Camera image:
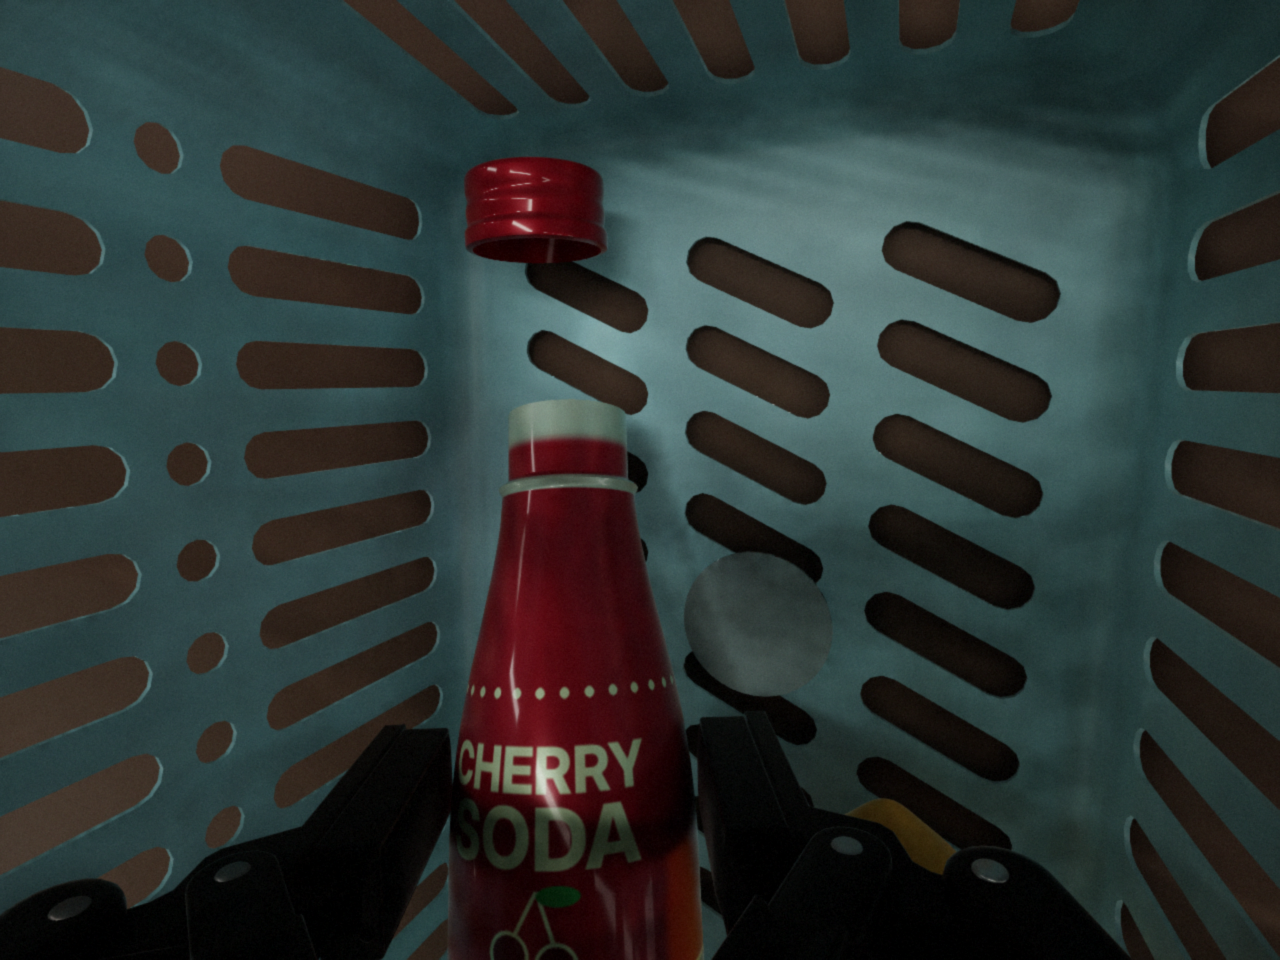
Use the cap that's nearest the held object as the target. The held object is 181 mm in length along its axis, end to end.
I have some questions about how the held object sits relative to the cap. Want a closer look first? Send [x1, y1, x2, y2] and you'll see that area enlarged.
[120, 180, 840, 900]
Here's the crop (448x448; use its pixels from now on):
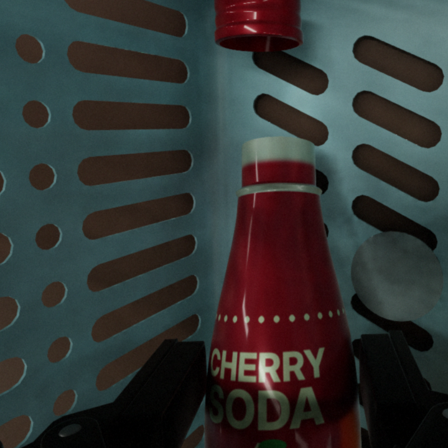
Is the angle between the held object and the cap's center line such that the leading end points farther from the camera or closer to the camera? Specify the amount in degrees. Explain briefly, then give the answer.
If it were straight, the held object would be seen about 92° from end-on
It's seen about 74° from end-on
Its back end leans 92 - 74 = 18° closer to the camera, so its leading end points farther from the camera
=> Farther, 18°
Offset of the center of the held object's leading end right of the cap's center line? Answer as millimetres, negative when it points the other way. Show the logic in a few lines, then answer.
Leading end at (278, 147), cap at (259, 44)
Gap along the axis ≈ 38.6 mm
Pushed straight in, it lands at (274, 46)
Its miss has a component of 14.6 px right
Scale that way ≈ 2.67 px/mm
Offset = 14.6 / 2.67 = 5.5 mm
=> +5.5
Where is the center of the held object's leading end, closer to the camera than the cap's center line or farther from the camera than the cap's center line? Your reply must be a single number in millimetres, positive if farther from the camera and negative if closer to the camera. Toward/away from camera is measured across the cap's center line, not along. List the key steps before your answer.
Leading end at (278, 147), cap at (259, 44)
Gap along the axis ≈ 38.6 mm
Pushed straight in, it lands at (274, 46)
Its miss has a component of 2.1 px farther from the camera
Scale that way ≈ 0.51 px/mm
Offset = 2.1 / 0.51 = 4.1 mm
=> +4.1
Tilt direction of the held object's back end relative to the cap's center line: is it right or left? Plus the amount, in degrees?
Left, 1°
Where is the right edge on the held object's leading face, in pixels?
(314, 147)
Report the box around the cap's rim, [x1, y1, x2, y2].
[219, 35, 299, 51]
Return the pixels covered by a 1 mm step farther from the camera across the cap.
0.5
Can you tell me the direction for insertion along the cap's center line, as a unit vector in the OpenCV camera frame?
[-0.02, -0.99, -0.14]
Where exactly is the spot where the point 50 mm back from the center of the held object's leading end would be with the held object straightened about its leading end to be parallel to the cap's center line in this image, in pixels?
(283, 269)
